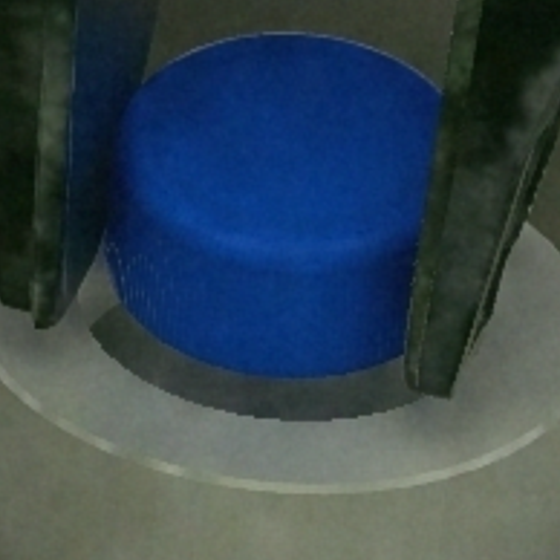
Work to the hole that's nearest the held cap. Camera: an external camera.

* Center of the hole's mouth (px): (282, 305)
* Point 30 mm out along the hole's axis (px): (312, 7)
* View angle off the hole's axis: 57 degrees
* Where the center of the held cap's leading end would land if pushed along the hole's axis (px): (282, 302)
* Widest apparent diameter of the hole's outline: 405 px
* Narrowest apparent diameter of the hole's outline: 223 px

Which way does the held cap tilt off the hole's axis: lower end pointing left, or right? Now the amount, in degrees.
2 degrees right
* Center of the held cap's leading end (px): (286, 257)
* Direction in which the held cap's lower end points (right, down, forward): [-0.07, 0.77, 0.64]

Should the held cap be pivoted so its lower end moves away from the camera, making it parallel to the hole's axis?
No

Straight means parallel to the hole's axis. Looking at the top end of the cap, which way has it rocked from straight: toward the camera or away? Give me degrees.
Toward the camera, 8°
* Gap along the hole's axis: 5 mm
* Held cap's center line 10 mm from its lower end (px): (292, 167)
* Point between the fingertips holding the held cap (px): (278, 268)
